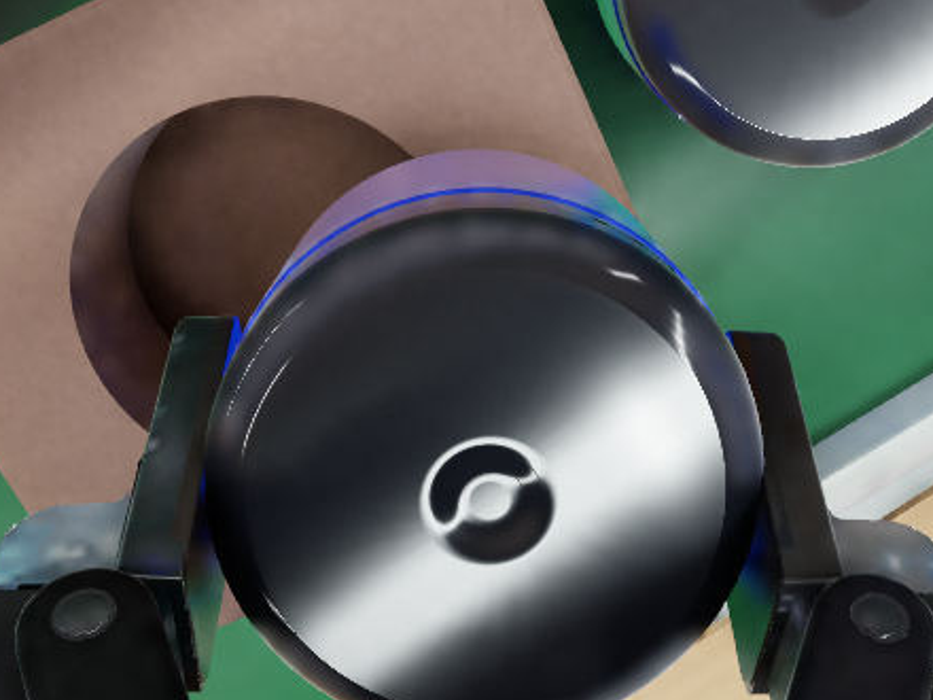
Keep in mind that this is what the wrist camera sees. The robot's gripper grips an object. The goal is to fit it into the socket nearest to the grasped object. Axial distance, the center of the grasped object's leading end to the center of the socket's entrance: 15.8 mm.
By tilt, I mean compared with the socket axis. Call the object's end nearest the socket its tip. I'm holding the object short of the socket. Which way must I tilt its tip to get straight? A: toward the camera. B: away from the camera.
A

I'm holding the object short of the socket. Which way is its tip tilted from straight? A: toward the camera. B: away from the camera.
B

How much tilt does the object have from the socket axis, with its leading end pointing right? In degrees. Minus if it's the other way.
0

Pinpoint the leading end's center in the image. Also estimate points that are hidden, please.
[479, 359]

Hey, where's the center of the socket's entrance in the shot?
[274, 297]

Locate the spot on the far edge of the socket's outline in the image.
[232, 473]

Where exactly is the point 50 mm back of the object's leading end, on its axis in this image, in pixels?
[489, 489]

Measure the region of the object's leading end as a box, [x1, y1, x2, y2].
[265, 148, 685, 553]

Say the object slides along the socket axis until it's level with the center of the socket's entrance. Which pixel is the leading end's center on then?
[479, 324]

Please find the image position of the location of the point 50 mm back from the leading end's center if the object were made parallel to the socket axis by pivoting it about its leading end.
[476, 522]
